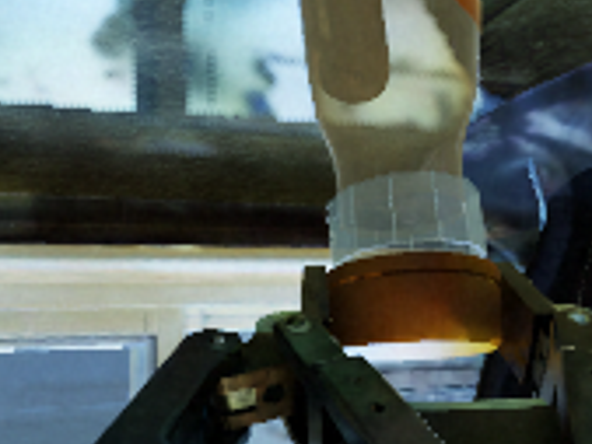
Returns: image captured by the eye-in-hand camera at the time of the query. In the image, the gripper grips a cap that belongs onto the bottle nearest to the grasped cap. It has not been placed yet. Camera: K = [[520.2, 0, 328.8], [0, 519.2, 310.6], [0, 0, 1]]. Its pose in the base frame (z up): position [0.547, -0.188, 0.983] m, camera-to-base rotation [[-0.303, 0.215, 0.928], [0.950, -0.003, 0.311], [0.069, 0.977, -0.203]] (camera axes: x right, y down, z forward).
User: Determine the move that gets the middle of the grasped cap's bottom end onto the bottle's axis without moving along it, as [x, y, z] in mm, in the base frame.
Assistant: [0.0, 0.2, 0.0]

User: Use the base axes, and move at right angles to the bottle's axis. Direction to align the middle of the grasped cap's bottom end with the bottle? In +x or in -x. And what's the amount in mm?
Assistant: 0 mm

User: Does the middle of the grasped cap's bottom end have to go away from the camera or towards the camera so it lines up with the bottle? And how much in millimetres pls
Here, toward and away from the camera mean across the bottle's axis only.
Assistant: Can't tell exactly from this view: probably between 9 mm towards and 8 mm away. A closer look or another angle would help.

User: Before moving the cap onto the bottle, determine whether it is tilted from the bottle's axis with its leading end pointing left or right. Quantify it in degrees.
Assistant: 3° right

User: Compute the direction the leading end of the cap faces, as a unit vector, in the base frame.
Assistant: [-0.02, 0.05, -1.00]

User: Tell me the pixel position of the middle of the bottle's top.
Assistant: [407, 265]

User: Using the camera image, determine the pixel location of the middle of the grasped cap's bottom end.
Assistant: [407, 276]

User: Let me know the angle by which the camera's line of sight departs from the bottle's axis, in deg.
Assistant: 74

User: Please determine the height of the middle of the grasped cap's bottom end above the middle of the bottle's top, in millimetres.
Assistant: 4

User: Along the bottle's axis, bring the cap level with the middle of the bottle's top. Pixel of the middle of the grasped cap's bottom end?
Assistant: [406, 265]

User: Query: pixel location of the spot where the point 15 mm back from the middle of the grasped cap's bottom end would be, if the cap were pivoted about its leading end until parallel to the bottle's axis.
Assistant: [412, 324]
